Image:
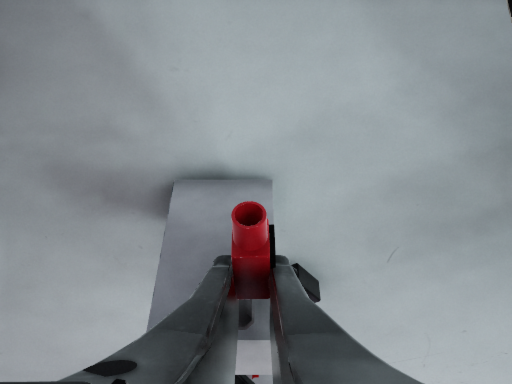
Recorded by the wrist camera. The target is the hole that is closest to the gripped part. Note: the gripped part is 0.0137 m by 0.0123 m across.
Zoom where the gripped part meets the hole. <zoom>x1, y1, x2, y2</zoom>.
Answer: <zoom>170, 130, 370, 330</zoom>
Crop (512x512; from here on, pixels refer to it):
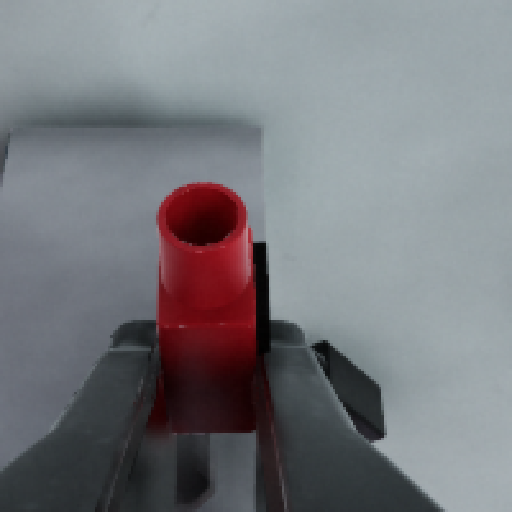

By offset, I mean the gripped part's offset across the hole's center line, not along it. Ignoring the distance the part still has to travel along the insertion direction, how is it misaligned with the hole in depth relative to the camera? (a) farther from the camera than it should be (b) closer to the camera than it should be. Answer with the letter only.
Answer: b

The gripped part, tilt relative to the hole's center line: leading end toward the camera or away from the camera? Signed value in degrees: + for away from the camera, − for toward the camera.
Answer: 1

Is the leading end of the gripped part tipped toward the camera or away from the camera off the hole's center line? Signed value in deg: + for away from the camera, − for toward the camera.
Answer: 1

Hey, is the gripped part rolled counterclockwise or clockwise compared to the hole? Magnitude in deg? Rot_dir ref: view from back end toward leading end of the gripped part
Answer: Counterclockwise, 1°

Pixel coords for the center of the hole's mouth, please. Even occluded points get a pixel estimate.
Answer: [159, 452]

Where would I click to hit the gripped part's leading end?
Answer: [219, 383]

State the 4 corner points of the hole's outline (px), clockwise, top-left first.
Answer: [113, 403], [210, 403], [208, 504], [105, 503]

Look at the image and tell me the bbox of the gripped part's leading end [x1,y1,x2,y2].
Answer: [168, 335, 271, 435]

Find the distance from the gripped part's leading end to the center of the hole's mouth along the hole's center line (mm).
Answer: 19.9 mm

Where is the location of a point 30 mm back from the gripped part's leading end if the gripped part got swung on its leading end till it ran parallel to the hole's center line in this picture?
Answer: [215, 231]

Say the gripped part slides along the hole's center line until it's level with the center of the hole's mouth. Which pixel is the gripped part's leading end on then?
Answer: [221, 460]
